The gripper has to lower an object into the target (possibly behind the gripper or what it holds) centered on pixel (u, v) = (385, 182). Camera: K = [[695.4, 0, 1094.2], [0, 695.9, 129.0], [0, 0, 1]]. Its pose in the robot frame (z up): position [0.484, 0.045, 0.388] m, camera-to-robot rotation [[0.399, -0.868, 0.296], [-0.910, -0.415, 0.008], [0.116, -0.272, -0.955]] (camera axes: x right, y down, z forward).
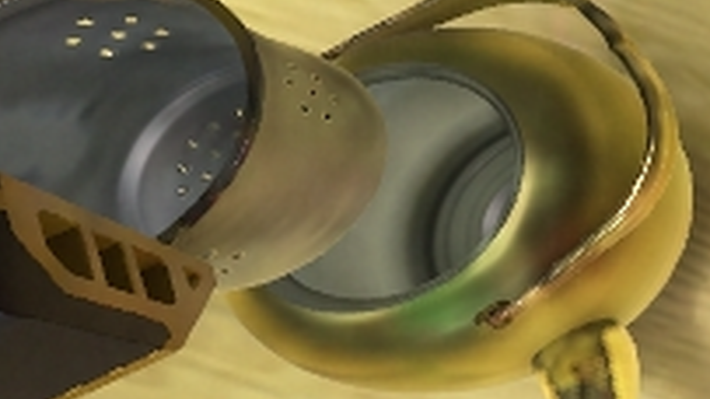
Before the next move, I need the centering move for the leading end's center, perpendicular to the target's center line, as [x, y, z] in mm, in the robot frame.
[4.9, -3.6, 0.0]
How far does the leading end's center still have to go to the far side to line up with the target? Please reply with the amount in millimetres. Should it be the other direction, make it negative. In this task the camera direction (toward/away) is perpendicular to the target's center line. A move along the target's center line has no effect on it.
-4.5
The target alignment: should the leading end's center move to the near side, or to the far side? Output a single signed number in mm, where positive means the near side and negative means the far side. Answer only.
4.5
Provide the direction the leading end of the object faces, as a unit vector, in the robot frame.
[0.00, 0.00, -1.00]
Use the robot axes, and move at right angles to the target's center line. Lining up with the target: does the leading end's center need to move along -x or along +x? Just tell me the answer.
+x
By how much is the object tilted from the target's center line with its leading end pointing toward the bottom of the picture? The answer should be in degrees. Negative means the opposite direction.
0
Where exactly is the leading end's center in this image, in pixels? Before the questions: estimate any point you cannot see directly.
(262, 170)
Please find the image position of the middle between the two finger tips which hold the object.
(140, 138)
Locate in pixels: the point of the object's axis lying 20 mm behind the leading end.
(178, 152)
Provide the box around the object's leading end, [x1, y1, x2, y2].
[127, 66, 388, 284]
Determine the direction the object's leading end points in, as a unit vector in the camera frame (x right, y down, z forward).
[-0.12, 0.27, 0.96]
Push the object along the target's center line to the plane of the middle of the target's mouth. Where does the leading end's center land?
(364, 192)
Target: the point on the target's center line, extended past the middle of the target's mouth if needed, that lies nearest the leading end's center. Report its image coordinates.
(288, 160)
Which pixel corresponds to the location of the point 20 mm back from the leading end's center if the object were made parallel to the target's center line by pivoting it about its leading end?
(178, 152)
